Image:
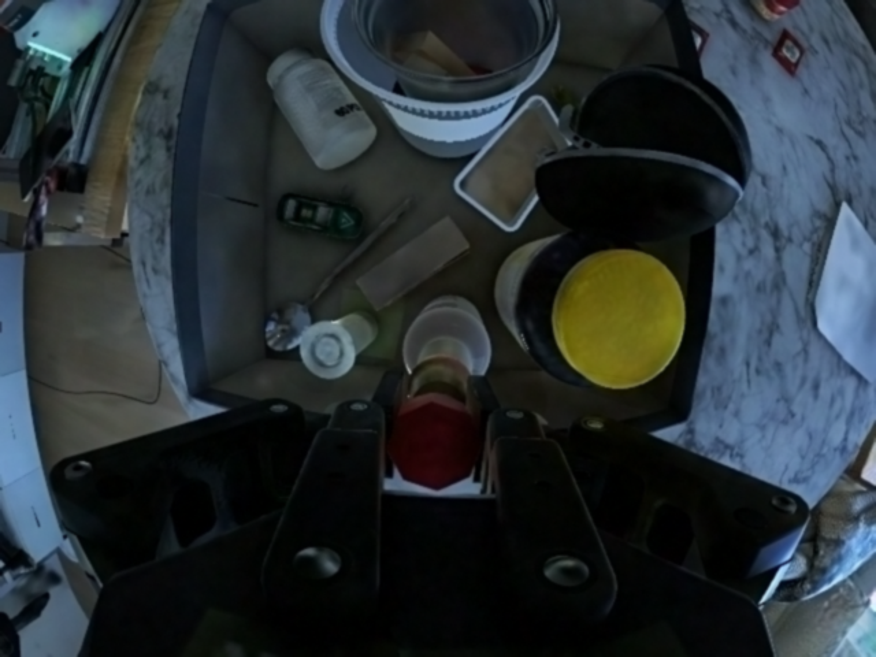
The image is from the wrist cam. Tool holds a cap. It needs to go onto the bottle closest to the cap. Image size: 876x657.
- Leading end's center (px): (434, 432)
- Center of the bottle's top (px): (438, 406)
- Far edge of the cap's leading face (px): (428, 470)
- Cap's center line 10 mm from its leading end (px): (434, 442)
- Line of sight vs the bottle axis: 20.8°
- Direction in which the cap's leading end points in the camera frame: [-0.02, -0.01, 1.00]
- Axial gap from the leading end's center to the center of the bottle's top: 21 mm
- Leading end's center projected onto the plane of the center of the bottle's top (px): (438, 407)
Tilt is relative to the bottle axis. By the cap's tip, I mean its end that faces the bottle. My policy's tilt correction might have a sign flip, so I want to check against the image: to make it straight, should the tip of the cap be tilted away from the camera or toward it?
The tip should be tilted toward the camera.
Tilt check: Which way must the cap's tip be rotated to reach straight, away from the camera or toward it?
The tip must be rotated 9.3° toward the camera.
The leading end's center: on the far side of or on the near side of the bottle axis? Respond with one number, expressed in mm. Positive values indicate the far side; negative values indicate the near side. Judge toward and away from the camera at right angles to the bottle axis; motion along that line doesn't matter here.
0
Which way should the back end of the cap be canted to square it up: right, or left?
It should be canted left.
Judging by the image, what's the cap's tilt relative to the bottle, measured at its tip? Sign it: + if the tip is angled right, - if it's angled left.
-3.1°
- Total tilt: 9.8°
